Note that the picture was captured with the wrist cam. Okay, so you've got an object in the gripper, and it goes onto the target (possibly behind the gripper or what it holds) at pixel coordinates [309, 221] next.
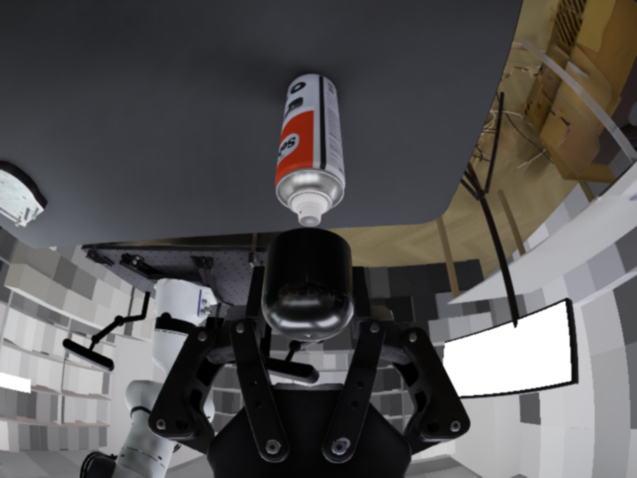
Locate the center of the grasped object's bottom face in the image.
[308, 254]
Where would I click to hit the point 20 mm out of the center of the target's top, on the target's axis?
[309, 247]
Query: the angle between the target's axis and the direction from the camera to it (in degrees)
57 deg
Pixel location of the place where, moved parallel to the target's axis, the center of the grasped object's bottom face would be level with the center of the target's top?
[309, 218]
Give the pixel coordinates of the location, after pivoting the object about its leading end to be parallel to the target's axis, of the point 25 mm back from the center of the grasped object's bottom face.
[308, 293]
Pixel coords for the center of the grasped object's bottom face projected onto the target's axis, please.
[309, 257]
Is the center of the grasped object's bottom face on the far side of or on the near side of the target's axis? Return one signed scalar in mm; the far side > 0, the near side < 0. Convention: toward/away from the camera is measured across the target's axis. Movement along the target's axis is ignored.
-3.7
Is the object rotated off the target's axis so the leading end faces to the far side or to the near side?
far side
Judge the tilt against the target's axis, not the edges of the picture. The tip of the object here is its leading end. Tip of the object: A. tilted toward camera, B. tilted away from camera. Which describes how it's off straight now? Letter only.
B
